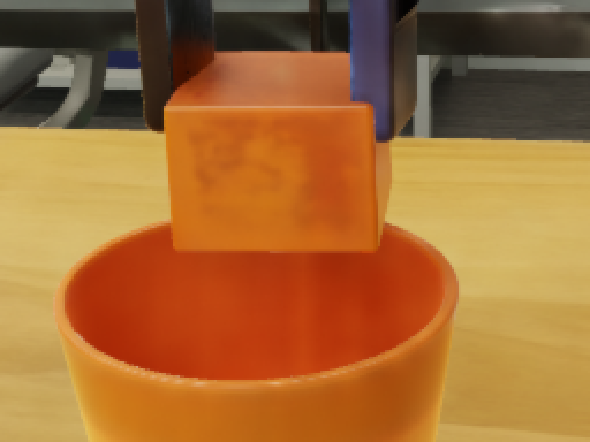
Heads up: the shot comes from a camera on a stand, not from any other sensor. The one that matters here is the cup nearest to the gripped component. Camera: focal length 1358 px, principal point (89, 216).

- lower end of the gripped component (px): (287, 216)
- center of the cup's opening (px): (251, 285)
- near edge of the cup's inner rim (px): (254, 379)
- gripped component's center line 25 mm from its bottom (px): (280, 90)
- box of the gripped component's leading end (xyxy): [172, 182, 392, 255]
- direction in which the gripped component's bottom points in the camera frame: [0.10, 0.93, 0.36]
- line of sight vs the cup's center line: 64°
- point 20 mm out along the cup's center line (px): (245, 189)
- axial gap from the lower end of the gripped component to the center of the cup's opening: 12 mm
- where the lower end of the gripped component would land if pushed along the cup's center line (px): (290, 275)
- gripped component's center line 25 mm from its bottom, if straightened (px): (280, 92)
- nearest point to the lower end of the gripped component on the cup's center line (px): (247, 226)
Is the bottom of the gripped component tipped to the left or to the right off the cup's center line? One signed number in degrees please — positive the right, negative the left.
0
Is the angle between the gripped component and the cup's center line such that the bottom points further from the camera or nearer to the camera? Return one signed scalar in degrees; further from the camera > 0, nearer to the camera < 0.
-2
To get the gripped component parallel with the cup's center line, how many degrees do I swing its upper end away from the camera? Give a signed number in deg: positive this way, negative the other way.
-2
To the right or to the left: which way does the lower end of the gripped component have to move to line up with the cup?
left
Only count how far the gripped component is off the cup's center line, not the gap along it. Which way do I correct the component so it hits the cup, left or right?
left
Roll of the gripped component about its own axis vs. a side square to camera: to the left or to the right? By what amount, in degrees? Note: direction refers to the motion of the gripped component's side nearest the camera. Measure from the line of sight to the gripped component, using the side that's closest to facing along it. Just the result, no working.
left, 8°
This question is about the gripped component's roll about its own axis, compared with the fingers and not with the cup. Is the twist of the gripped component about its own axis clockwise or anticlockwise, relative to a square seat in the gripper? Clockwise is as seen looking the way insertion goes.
anticlockwise
